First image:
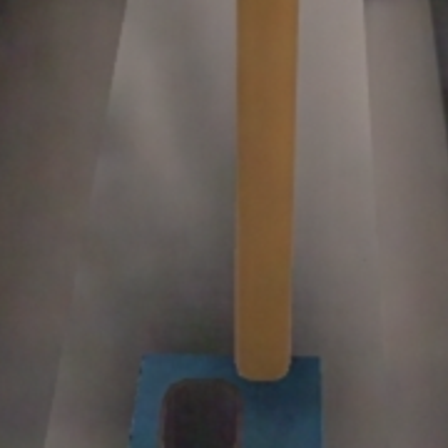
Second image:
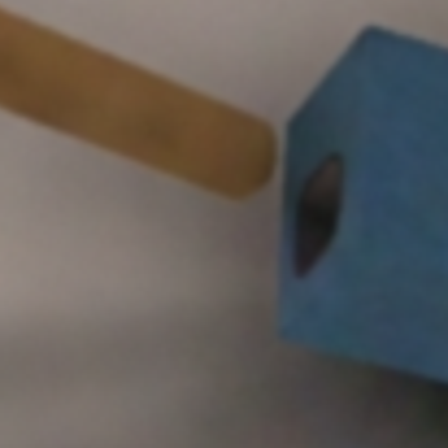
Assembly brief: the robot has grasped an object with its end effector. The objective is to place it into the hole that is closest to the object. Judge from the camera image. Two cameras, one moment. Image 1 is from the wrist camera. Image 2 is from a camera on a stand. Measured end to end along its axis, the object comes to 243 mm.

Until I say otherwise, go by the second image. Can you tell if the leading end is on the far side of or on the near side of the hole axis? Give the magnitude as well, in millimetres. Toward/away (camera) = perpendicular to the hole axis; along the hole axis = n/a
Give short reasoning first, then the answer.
The second image: leading end at [260, 165], hole at [317, 215]
The first image: leading end at [262, 353], hole at [200, 422]
Let g be the gap along the axis, d the offset away from the second image's camera, and s the offset downward in the second image
s ≈ -2.9 mm
In the second image it looks 6.4 mm out along the axis: 0.94 g + 0.35 d = 6.4
In the first image it looks 8.0 mm across the axis (right is positive): 0.66 d - 0.75 s = 8.0
Solving: g = 3.5 mm, d = 8.8 mm
So: Far side, 8.8 mm

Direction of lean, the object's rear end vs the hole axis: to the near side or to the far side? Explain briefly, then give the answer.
If it were straight, the object would be seen about 71° from end-on
It's seen about 64° from end-on
Its rear end leans 71 - 64 = 7° to the near side, so its leading end points to the far side
So: Near side

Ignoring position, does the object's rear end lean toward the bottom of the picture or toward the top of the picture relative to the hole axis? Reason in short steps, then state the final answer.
Leading end at [260, 165]
20 mm back along its center line: [73, 88]
If it were straight, that would be at [58, 108]
The difference has a component of 22.7 px toward the top of the picture
At about 11.42 px/mm, that's 22.7 / 11.42 = 2.0 mm
Its rear end leans asin(2.0 / 20) = 6° that way, so its leading end points toward the bottom of the picture
So: Up
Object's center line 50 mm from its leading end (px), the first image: [267, 46]
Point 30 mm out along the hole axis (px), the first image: [199, 205]
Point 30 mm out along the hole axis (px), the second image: [1, 128]
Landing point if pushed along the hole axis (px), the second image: [295, 175]
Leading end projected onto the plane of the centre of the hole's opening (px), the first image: [262, 377]
